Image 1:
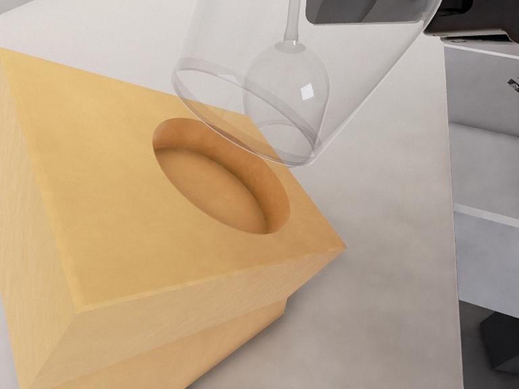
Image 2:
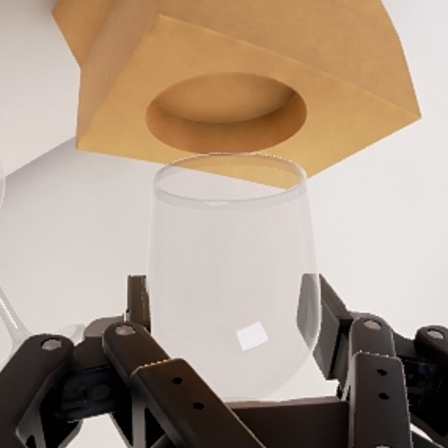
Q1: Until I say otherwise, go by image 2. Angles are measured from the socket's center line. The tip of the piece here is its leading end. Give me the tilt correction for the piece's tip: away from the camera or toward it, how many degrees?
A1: Away from the camera, 5.6°
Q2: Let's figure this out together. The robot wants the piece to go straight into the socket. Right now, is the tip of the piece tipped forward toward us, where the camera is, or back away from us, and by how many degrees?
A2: Forward toward us, 5.6 degrees.
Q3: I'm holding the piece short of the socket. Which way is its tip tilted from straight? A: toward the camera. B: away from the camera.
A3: A
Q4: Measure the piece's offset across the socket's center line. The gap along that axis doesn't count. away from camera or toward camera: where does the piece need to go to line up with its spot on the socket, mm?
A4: toward camera, 5.8 mm
